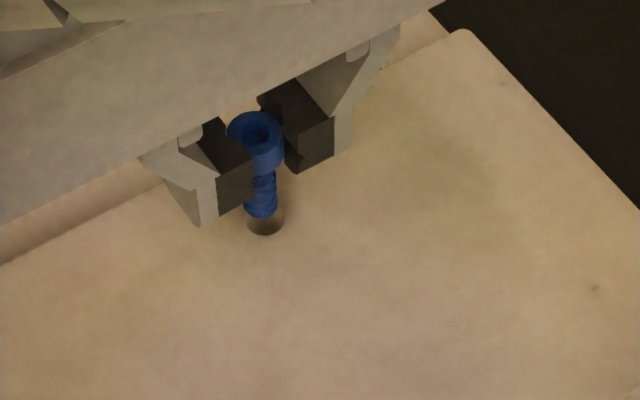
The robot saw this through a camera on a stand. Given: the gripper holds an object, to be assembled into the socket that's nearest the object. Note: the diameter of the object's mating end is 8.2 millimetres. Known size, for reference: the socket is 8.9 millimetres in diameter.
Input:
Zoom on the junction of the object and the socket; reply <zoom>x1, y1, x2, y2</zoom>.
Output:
<zoom>170, 110, 330, 270</zoom>
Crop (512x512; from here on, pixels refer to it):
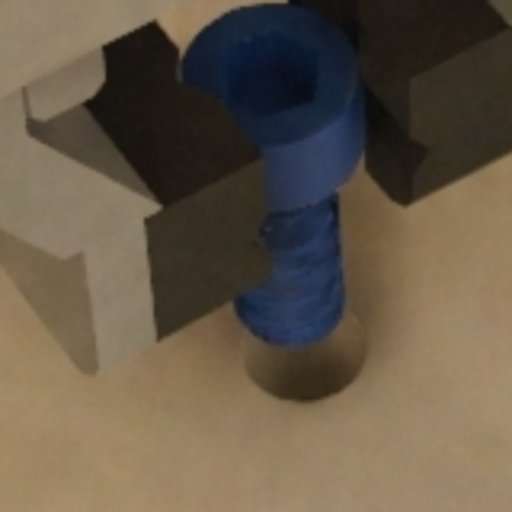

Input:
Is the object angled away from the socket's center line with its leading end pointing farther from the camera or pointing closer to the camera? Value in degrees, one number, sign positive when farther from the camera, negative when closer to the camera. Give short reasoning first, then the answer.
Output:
Leading end at [289, 303]
20 mm back along its center line: [273, 142]
If it were straight, that would be at [278, 142]
The difference has a component of 0.8 px farther from the camera
At about 11.39 px/mm, that's 0.8 / 11.39 = 0.1 mm
Its rear end leans asin(0.1 / 20) = 0° that way
Answer: 0

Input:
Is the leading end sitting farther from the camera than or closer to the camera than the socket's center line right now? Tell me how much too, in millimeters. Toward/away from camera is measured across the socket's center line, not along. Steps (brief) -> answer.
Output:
Leading end at [289, 303], socket at [303, 347]
Gap along the axis ≈ 2.2 mm
Pushed straight in, it lands at [290, 320]
Its miss has a component of 28.0 px farther from the camera
Scale that way ≈ 11.14 px/mm
Offset = 28.0 / 11.14 = 2.5 mm
Answer: 2.5 mm farther

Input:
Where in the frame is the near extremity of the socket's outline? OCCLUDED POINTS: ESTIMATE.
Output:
[307, 398]

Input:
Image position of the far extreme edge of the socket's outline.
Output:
[300, 296]

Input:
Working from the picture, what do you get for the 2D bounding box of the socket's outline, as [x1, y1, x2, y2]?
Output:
[242, 296, 365, 398]

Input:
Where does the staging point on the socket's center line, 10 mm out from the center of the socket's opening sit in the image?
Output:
[298, 270]

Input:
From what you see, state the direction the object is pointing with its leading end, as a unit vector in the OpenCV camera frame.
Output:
[0.03, 0.57, 0.82]

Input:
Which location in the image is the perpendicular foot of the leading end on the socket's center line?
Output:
[302, 330]
